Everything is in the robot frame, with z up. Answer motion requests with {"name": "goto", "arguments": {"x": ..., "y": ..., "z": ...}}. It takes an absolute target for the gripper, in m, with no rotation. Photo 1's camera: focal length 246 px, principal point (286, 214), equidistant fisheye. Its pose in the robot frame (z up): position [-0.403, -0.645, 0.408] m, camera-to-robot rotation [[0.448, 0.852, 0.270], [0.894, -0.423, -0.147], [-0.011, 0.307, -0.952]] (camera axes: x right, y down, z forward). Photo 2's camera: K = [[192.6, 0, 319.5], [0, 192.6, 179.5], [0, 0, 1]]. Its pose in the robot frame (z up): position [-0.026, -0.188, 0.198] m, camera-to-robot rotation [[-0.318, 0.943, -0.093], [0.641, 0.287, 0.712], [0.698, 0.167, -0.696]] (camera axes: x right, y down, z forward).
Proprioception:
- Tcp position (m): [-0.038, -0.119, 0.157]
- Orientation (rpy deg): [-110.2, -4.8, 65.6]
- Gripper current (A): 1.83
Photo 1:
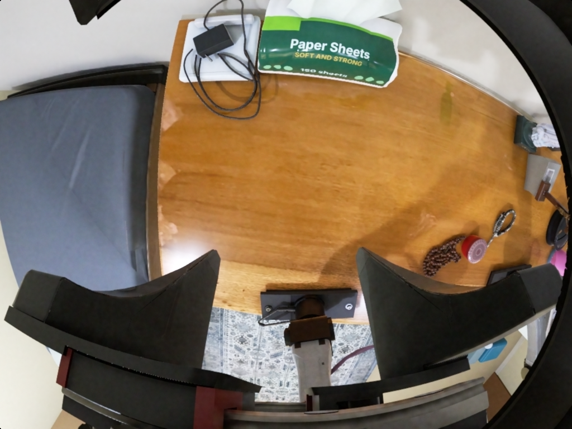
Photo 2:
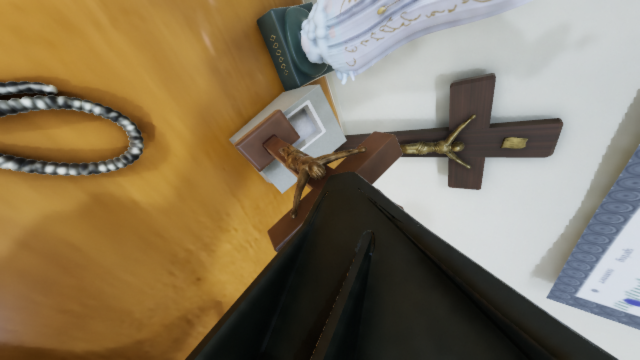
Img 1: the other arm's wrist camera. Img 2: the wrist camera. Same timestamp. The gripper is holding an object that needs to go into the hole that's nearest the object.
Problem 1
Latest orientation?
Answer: [-110.2, -4.8, 65.6]

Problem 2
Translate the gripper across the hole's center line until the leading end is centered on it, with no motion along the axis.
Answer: {"name": "goto", "arguments": {"x": -0.056, "y": -0.095, "z": 0.167}}
